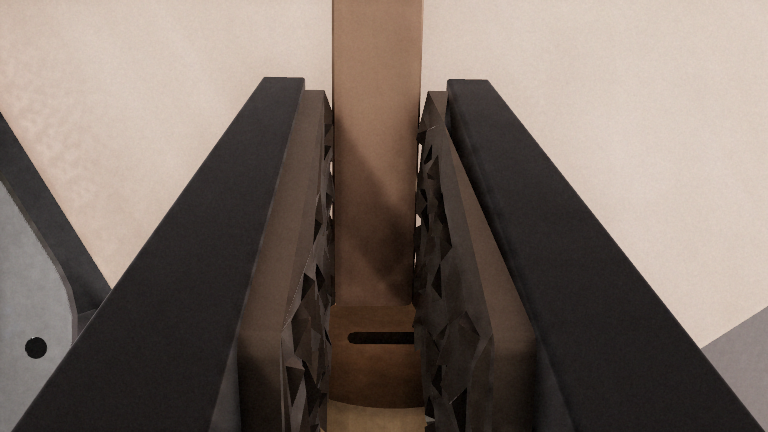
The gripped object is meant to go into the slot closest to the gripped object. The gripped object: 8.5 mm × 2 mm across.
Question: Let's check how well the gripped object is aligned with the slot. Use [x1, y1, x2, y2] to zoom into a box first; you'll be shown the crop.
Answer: [200, 0, 610, 410]
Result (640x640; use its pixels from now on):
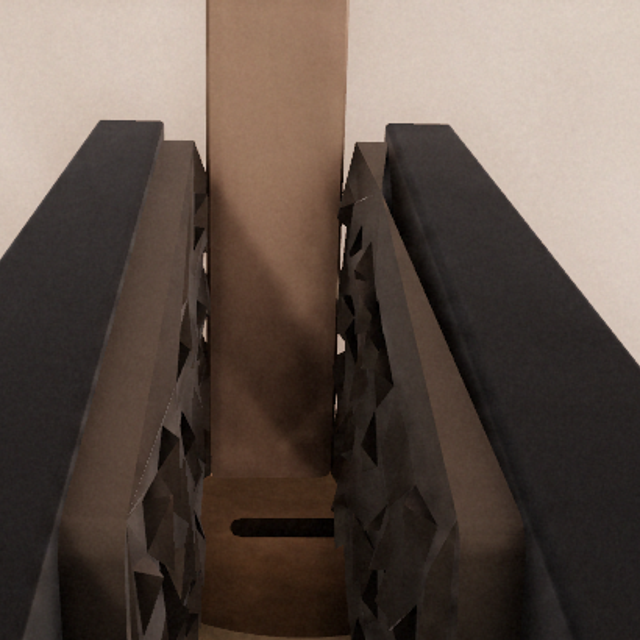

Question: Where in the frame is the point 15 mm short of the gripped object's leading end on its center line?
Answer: (273, 262)

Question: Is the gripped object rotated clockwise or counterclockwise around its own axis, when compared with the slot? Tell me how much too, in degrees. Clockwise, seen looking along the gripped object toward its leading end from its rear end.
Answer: 1° counterclockwise

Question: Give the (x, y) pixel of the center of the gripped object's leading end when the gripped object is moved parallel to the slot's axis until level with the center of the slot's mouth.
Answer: (268, 542)

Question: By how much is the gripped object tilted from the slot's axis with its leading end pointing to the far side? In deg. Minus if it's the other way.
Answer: -1

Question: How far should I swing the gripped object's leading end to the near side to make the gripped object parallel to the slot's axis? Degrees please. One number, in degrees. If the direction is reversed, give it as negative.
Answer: -1

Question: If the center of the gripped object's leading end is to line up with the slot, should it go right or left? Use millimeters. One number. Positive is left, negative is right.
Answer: -1.8

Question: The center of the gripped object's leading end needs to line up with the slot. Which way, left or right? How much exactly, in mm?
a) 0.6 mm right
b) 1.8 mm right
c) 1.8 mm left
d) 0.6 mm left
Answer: b

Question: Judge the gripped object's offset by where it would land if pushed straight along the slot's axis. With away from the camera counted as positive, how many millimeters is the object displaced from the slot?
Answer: -2.1 mm

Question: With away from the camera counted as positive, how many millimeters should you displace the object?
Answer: 2.1 mm

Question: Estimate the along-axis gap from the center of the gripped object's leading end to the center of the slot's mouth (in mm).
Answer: 5.2

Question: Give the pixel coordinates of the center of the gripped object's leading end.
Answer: (269, 475)

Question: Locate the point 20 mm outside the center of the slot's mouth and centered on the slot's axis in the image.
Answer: (302, 257)

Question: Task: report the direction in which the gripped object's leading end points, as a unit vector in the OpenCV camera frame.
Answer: [-0.02, 0.94, 0.35]

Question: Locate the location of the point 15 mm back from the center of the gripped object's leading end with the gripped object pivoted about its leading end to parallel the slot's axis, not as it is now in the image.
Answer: (273, 264)

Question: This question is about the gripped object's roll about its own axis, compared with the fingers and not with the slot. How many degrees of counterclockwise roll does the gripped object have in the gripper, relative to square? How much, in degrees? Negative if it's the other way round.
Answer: 2

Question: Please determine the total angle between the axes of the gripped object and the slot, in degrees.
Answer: 1
